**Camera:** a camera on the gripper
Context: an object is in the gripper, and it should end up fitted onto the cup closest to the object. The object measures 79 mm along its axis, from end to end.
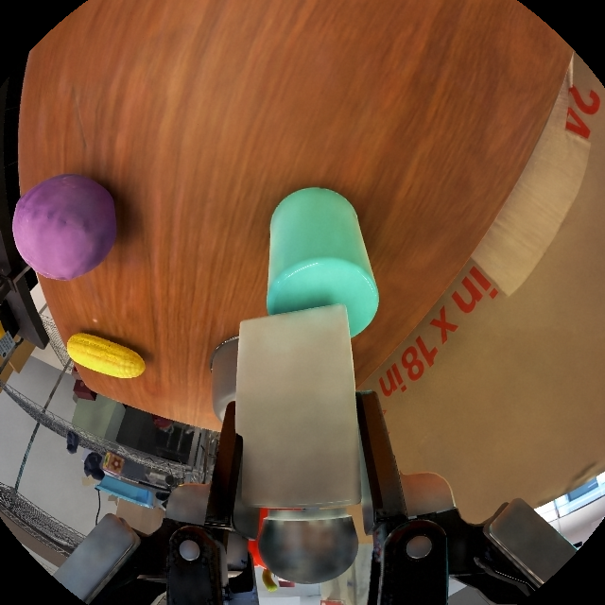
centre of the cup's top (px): (323, 310)
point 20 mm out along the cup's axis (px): (328, 357)

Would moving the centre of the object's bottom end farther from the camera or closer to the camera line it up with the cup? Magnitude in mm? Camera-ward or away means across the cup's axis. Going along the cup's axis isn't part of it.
closer, 13.4 mm

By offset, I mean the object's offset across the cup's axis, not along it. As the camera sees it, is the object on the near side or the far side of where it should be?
the far side

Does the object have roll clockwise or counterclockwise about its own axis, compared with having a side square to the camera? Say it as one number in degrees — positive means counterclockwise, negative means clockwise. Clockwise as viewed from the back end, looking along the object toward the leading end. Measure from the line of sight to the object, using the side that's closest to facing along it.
11.4
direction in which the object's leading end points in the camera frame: [-0.02, -0.69, 0.72]
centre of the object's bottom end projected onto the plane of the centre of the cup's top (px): (302, 338)
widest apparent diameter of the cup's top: 112 px
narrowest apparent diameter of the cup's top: 84 px
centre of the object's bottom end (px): (302, 343)

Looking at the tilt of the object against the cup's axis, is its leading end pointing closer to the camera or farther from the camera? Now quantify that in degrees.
closer, 3.7°

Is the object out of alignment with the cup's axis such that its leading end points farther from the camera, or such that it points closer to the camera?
closer

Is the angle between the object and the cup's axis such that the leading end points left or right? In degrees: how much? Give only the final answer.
left, 0.6°
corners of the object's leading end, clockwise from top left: (239, 319), (345, 300), (352, 361), (271, 372)

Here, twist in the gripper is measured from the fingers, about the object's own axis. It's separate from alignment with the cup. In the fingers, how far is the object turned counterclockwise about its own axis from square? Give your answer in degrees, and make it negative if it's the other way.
6.0
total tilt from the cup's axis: 3.7°
